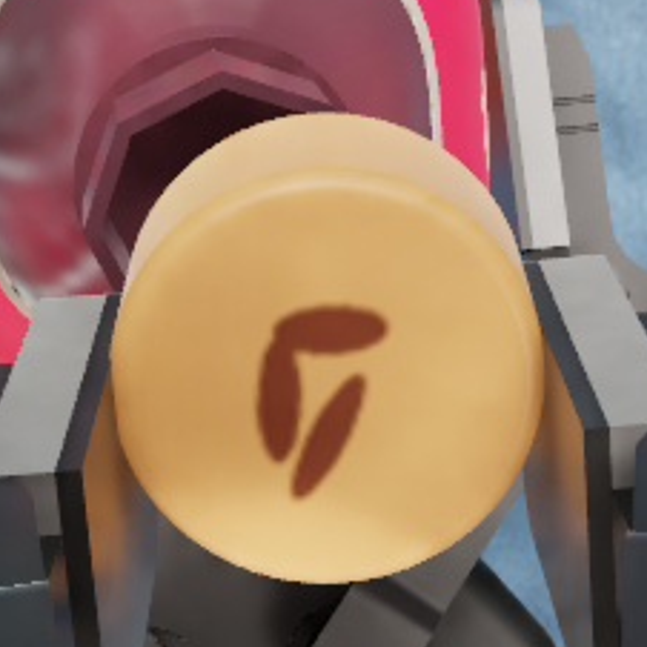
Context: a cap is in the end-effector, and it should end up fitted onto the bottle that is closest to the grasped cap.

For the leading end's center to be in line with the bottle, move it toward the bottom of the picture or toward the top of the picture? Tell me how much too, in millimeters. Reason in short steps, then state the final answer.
Leading end at (326, 307), bottle at (233, 218)
Gap along the axis ≈ 18.8 mm
Pushed straight on, it lands at (301, 253)
Its miss has a component of 36.8 px toward the bottom of the picture
Scale that way ≈ 11.63 px/mm
Offset = 36.8 / 11.63 = 3.2 mm
Answer: 3.2 mm up

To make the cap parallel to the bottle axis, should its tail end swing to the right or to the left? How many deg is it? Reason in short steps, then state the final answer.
Leading end at (326, 307)
10 mm back along its center line: (327, 348)
If it were straight, that would be at (342, 341)
The difference has a component of 14.7 px to the left
At about 13.95 px/mm, that's 14.7 / 13.95 = 1.1 mm
Its tail end leans asin(1.1 / 10) = 6° that way, so its leading end points to the right
Answer: 6° right

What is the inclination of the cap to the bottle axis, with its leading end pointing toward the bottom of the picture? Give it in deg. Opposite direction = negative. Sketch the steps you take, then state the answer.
Leading end at (326, 307)
10 mm back along its center line: (327, 348)
If it were straight, that would be at (342, 341)
The difference has a component of 6.8 px toward the bottom of the picture
At about 13.6 px/mm, that's 6.8 / 13.6 = 0.5 mm
Its tail end leans asin(0.5 / 10) = 3° that way, so its leading end points toward the top of the picture
Answer: -3

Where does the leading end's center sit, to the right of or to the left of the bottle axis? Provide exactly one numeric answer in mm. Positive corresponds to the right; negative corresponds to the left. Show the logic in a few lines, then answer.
Leading end at (326, 307), bottle at (233, 218)
Gap along the axis ≈ 18.8 mm
Pushed straight on, it lands at (301, 253)
Its miss has a component of 67.9 px to the right
Scale that way ≈ 11.87 px/mm
Offset = 67.9 / 11.87 = 5.7 mm
Answer: 5.7

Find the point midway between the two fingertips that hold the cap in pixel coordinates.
(335, 429)

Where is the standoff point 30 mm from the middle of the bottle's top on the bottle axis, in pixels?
(262, 305)

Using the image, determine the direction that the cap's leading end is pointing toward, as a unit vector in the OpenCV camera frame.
[-0.04, -0.22, 0.98]
